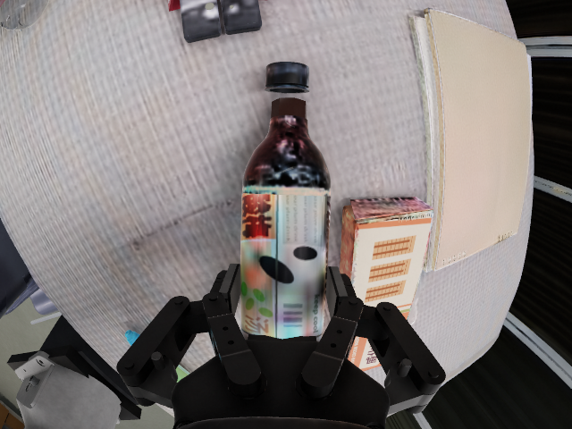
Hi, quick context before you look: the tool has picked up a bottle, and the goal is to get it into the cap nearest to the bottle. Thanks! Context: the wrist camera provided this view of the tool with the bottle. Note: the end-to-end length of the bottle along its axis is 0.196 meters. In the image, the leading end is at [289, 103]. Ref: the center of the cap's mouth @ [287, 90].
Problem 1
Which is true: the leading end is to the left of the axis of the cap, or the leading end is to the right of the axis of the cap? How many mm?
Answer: 2.1 mm right

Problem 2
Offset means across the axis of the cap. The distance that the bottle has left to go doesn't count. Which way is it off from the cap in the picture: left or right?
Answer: Right

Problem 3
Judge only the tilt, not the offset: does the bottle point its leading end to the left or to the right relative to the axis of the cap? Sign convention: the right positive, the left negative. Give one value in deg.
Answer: 0

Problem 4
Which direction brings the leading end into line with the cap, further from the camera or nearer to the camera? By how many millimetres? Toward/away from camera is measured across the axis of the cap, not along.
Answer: Hard to tell from this view: probably between 19.0 mm nearer and 3.0 mm further. A closer look or another angle would help.

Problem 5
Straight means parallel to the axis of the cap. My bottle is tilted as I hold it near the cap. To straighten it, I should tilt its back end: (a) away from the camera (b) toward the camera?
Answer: a

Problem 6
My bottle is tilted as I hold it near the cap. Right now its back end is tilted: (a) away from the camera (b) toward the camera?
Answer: b
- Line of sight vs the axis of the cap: 82°
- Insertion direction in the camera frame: [0.03, -0.94, -0.33]
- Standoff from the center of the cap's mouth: 8.8 mm
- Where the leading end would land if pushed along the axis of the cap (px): [290, 91]
